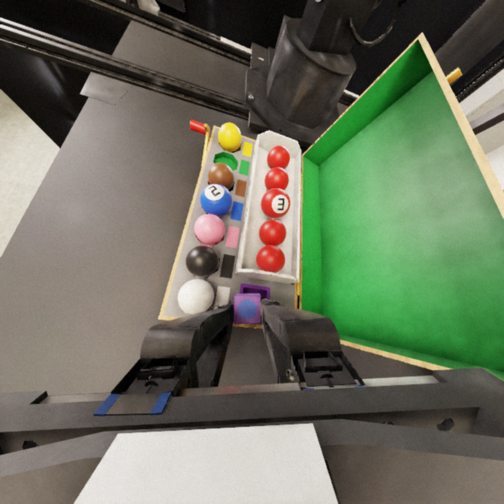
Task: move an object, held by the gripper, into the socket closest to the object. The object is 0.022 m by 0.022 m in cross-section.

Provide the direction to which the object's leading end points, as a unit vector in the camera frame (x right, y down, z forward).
[0.01, 0.22, 0.98]
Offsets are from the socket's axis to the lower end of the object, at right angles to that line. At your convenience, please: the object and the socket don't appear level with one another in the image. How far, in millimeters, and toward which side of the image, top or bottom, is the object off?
Toward the bottom, 3.6 mm
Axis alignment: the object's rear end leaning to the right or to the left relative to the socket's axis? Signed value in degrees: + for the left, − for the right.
15
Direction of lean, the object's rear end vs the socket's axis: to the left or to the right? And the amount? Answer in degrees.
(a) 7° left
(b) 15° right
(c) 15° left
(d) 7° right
c
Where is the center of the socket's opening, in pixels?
[254, 301]
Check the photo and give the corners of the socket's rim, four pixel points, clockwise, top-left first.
[243, 286], [267, 290], [264, 316], [239, 313]
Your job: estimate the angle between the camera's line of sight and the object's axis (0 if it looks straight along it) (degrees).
7
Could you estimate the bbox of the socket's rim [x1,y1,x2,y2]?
[239, 286, 267, 316]
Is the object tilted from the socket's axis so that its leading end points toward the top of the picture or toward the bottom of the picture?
Up
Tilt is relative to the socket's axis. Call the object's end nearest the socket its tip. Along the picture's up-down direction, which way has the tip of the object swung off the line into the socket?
Upward
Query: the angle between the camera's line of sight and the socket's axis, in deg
16
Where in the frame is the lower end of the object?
[248, 305]
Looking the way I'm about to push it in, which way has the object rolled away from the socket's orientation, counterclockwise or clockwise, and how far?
Counterclockwise, 9°.
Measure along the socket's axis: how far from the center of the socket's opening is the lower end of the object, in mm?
Unclear from this far: about 5 to 23 mm. A closer look would settle it.
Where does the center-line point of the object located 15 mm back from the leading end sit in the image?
[247, 307]
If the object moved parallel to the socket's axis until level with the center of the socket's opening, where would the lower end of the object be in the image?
[246, 305]
